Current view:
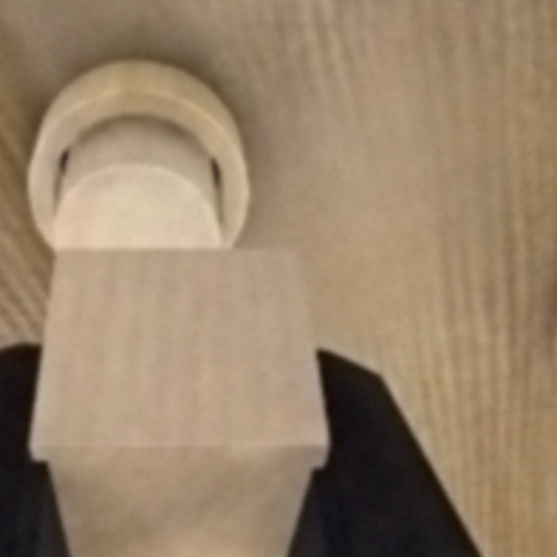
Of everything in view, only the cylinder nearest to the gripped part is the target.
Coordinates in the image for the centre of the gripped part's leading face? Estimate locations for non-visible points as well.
(179, 333)
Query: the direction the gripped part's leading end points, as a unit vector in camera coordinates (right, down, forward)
[-0.02, -0.79, 0.61]
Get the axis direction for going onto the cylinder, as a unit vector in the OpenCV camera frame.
[-0.04, -0.68, 0.73]
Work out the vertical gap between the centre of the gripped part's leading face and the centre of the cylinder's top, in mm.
37.5
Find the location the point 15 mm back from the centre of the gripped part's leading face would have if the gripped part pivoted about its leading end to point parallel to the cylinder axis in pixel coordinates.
(181, 408)
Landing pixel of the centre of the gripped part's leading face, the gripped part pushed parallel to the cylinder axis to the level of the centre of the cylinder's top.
(176, 199)
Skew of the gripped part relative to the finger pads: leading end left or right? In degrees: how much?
0°
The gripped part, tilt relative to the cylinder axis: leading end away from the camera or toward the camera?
toward
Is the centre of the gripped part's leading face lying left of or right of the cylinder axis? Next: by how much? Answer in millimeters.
6.7 mm right
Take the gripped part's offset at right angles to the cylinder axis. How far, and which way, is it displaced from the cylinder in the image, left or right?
6.7 mm right
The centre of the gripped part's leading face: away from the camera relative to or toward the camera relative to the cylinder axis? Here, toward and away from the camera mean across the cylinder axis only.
toward
